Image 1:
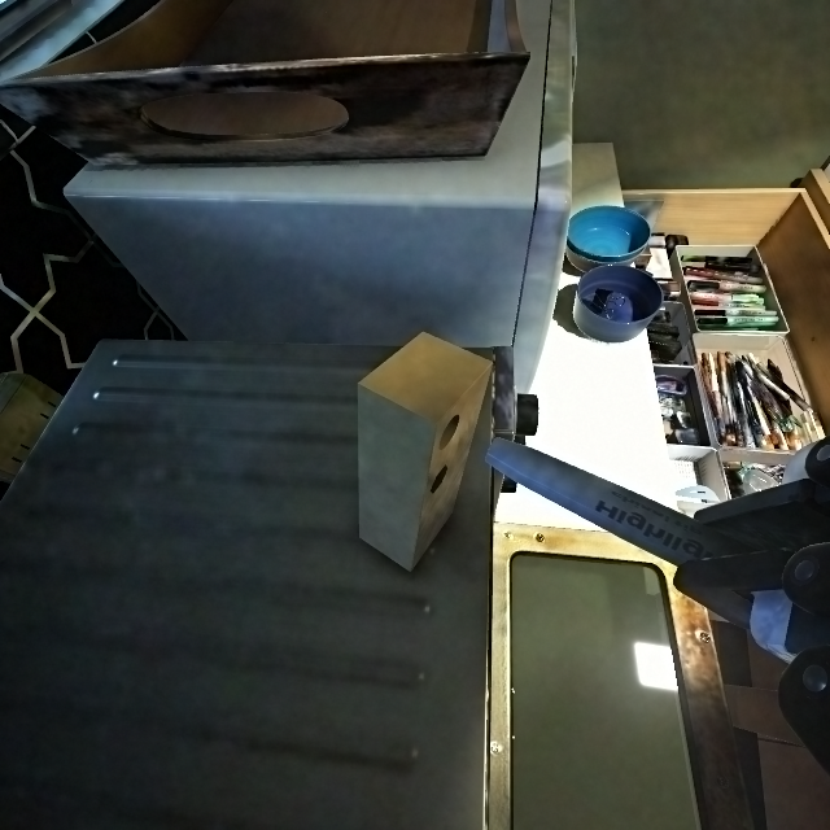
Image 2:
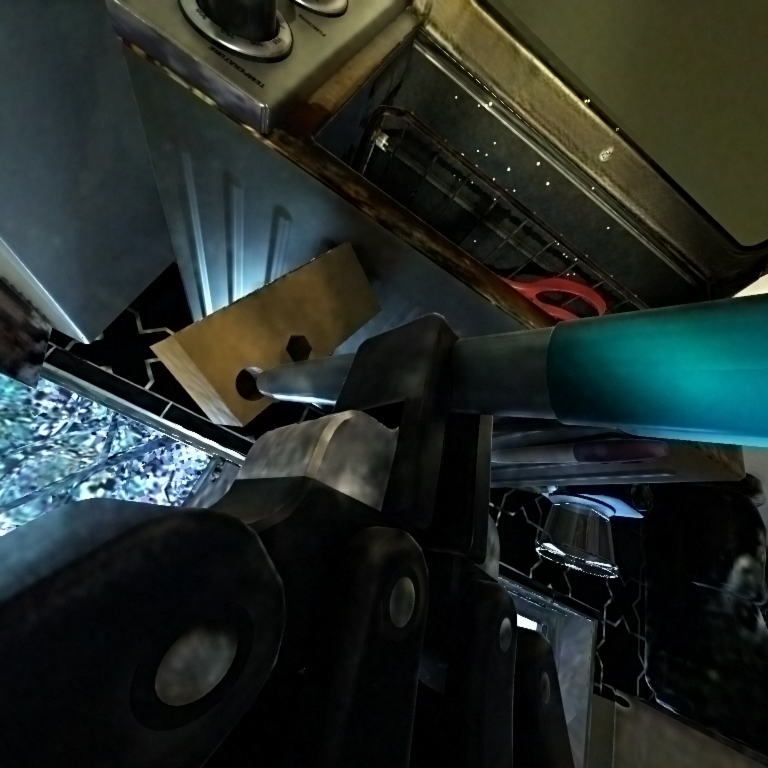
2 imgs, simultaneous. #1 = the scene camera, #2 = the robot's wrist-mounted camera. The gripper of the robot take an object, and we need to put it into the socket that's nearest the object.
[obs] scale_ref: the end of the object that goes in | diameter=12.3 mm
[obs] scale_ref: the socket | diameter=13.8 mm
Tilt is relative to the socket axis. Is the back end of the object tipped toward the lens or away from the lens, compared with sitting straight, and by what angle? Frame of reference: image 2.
Toward the lens, 2.0°
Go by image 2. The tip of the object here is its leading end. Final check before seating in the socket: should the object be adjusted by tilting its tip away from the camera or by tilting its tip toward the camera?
It should be adjusted by tilting its tip 2.0° toward the camera.
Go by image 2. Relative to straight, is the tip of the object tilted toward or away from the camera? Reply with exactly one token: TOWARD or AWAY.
AWAY
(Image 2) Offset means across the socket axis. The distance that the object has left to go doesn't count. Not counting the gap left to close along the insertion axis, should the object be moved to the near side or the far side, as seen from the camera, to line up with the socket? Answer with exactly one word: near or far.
far
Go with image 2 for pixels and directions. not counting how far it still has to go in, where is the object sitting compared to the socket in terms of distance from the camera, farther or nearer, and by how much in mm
nearer, 1.6 mm
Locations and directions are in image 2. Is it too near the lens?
Yes
